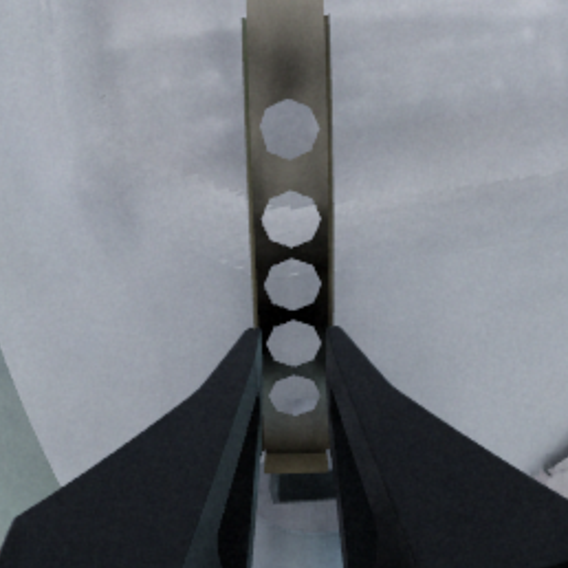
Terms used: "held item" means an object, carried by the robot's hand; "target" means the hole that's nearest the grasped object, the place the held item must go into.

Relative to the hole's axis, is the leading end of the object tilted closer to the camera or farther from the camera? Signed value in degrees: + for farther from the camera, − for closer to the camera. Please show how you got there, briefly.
Leading end at (296, 462)
50 mm back along its center line: (292, 291)
If it were straight, that would be at (290, 280)
The difference has a component of 8.9 px closer to the camera
At about 1.39 px/mm, that's 8.9 / 1.39 = 6.4 mm
Its tail end leans asin(6.4 / 50) = 7° that way, so its leading end points farther from the camera
Answer: 7
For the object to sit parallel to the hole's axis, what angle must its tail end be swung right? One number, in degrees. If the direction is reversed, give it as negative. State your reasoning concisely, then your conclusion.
Leading end at (296, 462)
50 mm back along its center line: (292, 291)
If it were straight, that would be at (290, 280)
The difference has a component of 2.7 px right
At about 4.69 px/mm, that's 2.7 / 4.69 = 0.6 mm
Its tail end leans asin(0.6 / 50) = 1° that way, so its leading end points left
Answer: -1
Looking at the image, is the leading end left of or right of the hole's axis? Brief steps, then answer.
Leading end at (296, 462), hole at (316, 485)
Gap along the axis ≈ 5.7 mm
Pushed straight in, it lands at (296, 478)
Its miss has a component of 19.7 px left
Scale that way ≈ 3.97 px/mm
Offset = 19.7 / 3.97 = 5.0 mm
Answer: left
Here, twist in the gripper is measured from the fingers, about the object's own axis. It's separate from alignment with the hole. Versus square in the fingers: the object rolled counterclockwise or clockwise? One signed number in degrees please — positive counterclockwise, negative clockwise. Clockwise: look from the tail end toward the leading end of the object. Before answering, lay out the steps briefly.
Across its leading end, its midline runs from (261, 462) to (330, 461)
Square in the fingers, that would run from (261, 462) to (330, 461)
So it's rolled about 0°
Answer: 0
